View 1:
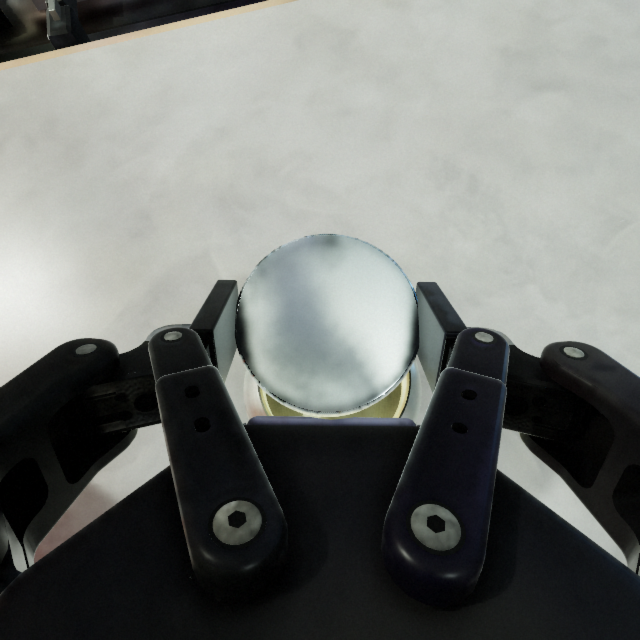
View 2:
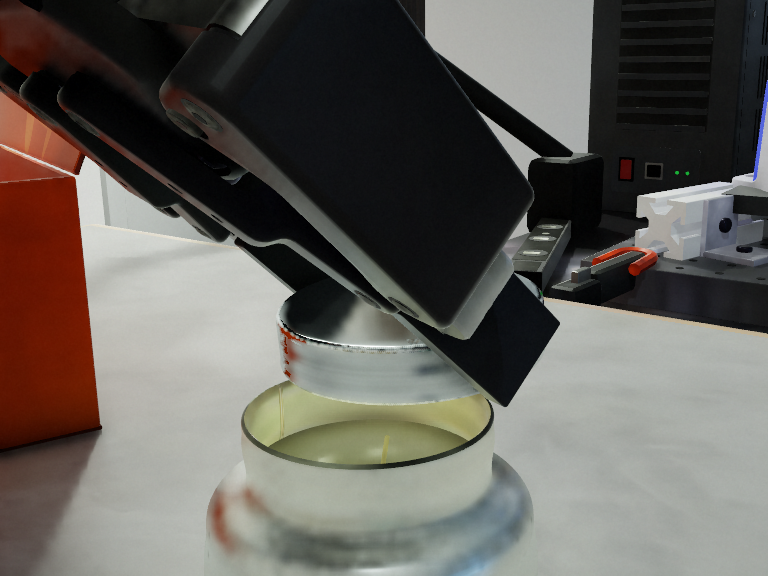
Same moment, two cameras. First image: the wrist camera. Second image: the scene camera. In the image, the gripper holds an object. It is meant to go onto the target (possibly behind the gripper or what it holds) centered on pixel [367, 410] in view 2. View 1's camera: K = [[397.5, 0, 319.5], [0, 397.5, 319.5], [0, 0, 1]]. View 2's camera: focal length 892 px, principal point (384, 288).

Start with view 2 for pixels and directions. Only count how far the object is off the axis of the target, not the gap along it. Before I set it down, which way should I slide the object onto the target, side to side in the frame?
Left
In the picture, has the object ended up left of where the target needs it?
No
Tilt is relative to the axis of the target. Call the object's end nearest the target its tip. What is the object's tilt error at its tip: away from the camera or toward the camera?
The tip is off by 2.5° away from the camera.
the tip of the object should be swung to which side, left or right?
left
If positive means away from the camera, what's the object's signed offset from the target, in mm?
+10.5 mm
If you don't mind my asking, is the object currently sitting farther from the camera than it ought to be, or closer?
farther
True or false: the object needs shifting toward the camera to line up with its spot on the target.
True
